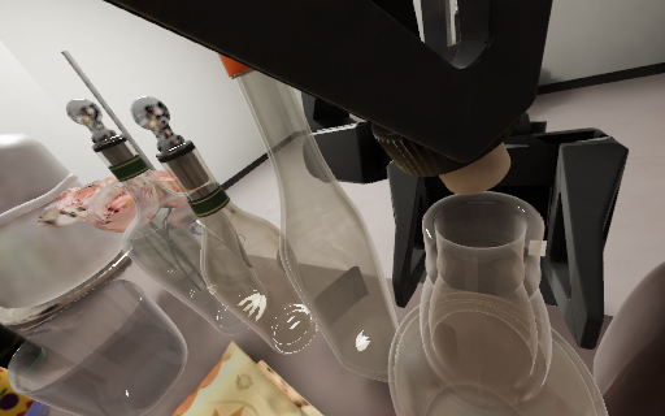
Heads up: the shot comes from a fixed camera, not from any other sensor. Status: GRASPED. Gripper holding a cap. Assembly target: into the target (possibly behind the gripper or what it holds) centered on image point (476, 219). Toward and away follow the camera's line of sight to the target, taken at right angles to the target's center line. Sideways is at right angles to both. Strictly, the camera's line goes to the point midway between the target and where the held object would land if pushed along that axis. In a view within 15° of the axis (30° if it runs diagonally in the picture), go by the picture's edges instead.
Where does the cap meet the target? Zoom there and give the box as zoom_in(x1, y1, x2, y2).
zoom_in(400, 120, 550, 270)
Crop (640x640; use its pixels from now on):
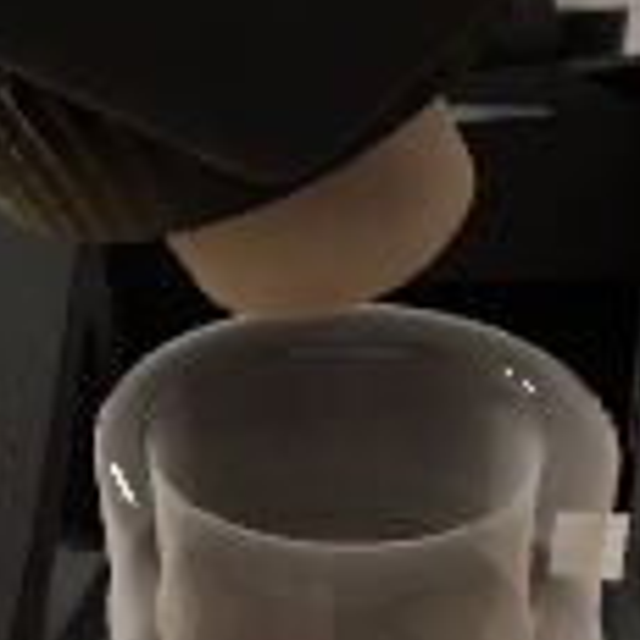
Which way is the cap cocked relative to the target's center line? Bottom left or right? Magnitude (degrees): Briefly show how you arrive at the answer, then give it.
Bottom at (327,227)
10 mm back along its center line: (260,111)
If it were straight, that would be at (326,70)
The difference has a component of 66.2 px left
At about 20.71 px/mm, that's 66.2 / 20.71 = 3.2 mm
Its tail end leans asin(3.2 / 10) = 19° that way, so its bottom points right
Answer: 19° right
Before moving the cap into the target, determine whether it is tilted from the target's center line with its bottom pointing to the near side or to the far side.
Far side
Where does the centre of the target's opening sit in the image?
(328,422)
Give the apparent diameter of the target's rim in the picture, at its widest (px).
400
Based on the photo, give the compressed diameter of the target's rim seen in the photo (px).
214
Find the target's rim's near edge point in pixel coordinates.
(329,541)
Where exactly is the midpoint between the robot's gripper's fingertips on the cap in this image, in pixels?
(179,5)
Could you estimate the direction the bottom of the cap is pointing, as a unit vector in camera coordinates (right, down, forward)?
[0.65, 0.58, 0.48]
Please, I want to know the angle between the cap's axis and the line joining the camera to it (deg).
48
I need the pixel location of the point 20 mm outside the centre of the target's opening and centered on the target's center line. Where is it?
(325,151)
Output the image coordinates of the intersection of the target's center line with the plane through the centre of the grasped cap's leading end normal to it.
(326,228)
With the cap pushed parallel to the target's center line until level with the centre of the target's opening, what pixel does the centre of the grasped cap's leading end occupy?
(329,420)
